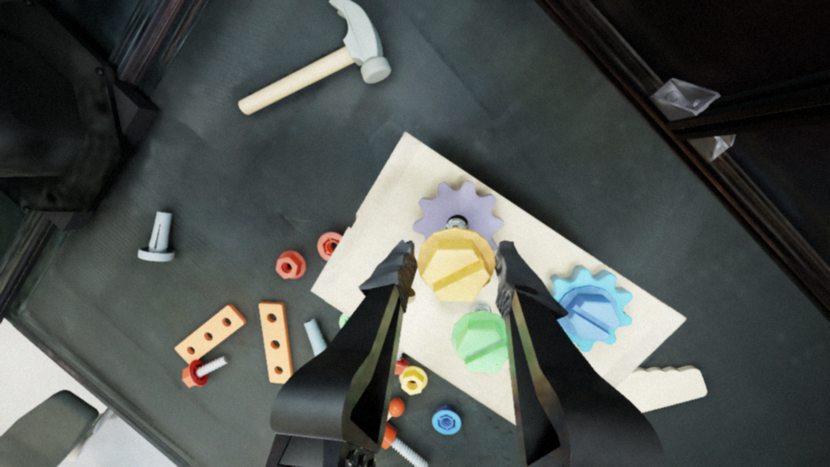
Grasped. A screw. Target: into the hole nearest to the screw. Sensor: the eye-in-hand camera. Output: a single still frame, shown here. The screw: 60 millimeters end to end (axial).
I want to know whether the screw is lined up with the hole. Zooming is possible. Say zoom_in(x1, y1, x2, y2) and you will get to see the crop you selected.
zoom_in(420, 190, 520, 290)
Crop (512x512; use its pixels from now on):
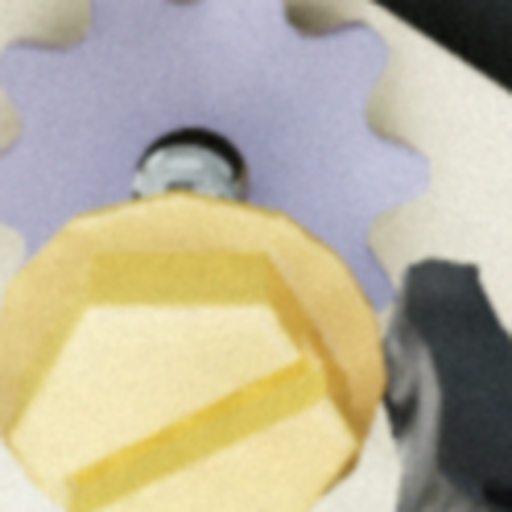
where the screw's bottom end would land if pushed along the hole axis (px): (189, 184)
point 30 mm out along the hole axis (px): (196, 243)
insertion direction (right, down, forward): [0.12, -0.22, 0.97]
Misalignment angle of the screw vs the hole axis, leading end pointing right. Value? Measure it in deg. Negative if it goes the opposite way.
1
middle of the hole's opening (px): (191, 184)
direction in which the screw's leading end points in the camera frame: [0.14, -0.37, 0.92]
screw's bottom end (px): (189, 188)
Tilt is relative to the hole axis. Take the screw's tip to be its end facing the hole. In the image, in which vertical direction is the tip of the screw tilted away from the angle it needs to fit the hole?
Up
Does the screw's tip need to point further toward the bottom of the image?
Yes
